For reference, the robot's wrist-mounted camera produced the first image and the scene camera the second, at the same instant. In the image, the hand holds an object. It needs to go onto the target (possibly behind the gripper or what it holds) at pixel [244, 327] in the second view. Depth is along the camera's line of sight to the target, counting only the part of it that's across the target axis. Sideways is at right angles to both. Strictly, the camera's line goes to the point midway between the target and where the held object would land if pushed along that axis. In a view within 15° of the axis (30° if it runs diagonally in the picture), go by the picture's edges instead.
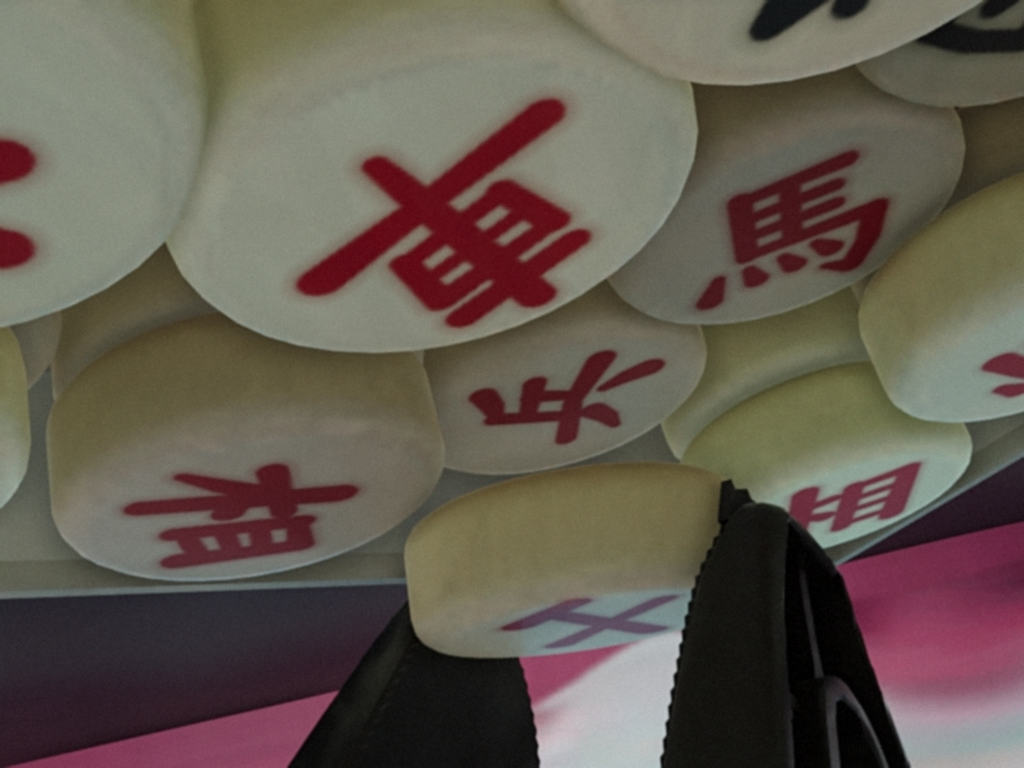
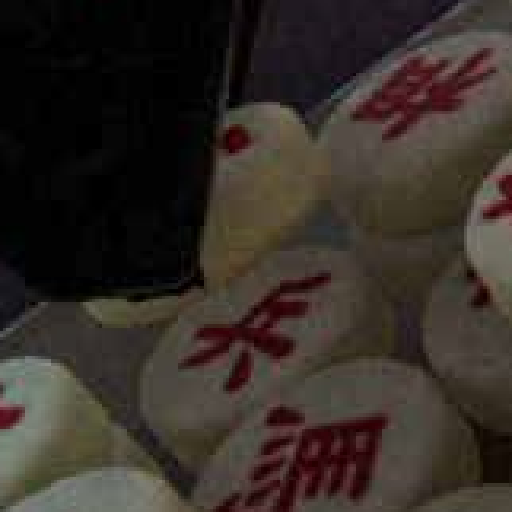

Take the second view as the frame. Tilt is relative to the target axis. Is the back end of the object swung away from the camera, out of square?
Yes

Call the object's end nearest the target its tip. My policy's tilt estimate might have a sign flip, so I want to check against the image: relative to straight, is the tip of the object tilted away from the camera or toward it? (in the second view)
The tip is tilted toward the camera.

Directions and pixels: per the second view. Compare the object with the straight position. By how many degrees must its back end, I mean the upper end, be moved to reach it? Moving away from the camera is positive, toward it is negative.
-8°

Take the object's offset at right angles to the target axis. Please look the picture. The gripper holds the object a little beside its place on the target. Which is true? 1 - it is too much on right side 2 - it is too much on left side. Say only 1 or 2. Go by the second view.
1
